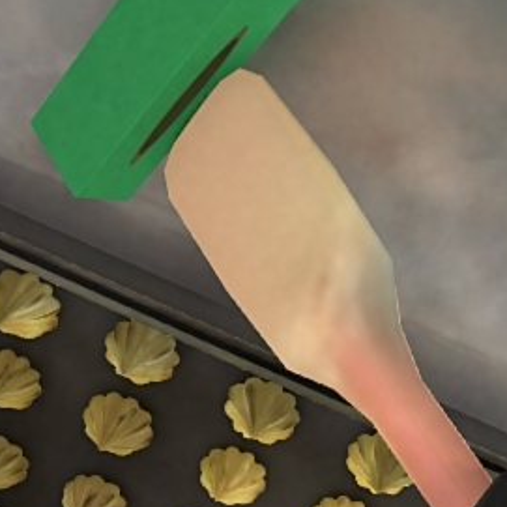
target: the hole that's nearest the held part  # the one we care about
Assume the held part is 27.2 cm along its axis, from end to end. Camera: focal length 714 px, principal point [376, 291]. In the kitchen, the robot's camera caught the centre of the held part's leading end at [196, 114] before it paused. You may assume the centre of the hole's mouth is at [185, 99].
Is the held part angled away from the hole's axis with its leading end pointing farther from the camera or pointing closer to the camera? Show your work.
If it were straight, the held part would be seen about 57° from end-on
It's seen about 47° from end-on
Its back end leans 57 - 47 = 10° closer to the camera, so its leading end points farther from the camera
Answer: Farther
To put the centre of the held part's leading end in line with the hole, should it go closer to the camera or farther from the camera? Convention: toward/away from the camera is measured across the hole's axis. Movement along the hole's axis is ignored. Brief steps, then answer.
Leading end at [196, 114], hole at [185, 99]
Gap along the axis ≈ 3.9 mm
Pushed straight in, it lands at [190, 105]
Its miss has a component of 7.7 px farther from the camera
Scale that way ≈ 1.93 px/mm
Offset = 7.7 / 1.93 = 4.0 mm
Answer: Closer
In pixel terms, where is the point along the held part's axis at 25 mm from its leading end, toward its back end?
[233, 168]
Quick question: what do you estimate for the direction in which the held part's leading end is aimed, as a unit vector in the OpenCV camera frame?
[-0.54, -0.74, 0.40]
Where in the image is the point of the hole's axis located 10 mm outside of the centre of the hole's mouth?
[202, 123]
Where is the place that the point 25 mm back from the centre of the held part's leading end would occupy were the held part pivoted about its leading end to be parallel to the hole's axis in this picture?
[237, 175]
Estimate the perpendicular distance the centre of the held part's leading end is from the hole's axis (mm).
4.0
